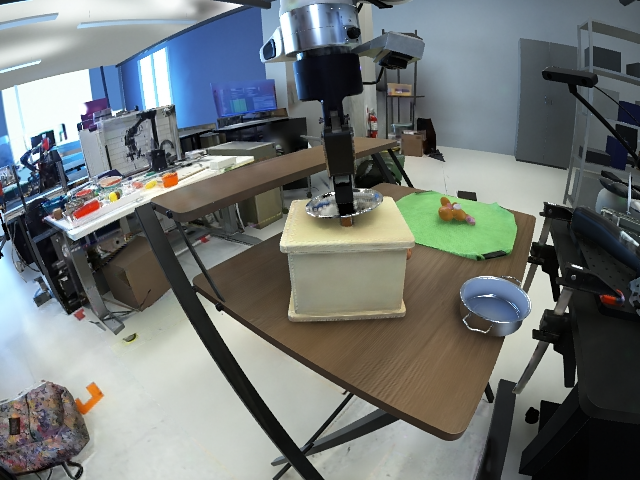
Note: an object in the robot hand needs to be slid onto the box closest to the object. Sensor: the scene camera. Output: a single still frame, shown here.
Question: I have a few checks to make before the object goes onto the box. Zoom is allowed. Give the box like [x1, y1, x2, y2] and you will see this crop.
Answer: [180, 20, 470, 310]
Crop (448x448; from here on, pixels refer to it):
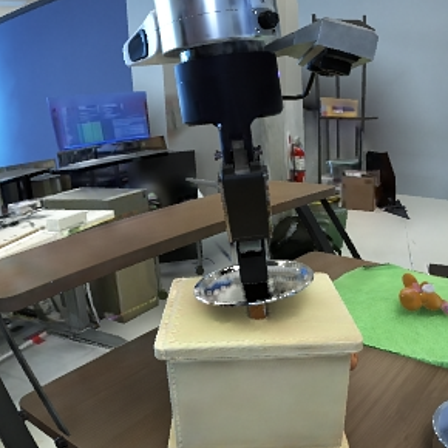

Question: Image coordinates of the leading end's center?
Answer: (253, 283)

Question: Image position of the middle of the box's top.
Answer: (254, 303)

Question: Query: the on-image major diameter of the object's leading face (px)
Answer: 105

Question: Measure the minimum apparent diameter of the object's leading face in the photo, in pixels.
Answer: 37

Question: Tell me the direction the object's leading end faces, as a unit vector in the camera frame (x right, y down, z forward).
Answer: [0.17, 0.88, 0.44]

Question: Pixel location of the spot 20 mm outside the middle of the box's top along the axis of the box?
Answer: (253, 281)

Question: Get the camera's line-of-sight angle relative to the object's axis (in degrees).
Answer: 70

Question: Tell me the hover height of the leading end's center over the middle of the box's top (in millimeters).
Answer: 17

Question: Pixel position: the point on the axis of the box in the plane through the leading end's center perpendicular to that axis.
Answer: (254, 284)

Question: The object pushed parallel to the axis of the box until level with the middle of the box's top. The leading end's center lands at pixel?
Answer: (254, 303)

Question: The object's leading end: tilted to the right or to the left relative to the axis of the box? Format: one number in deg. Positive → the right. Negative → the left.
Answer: 7

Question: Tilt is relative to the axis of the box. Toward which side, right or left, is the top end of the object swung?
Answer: left

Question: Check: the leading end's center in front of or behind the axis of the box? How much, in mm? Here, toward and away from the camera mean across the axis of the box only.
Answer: Hard to tell from this view: probably between 11 mm in front and 4 mm behind. A closer look or another angle would help.
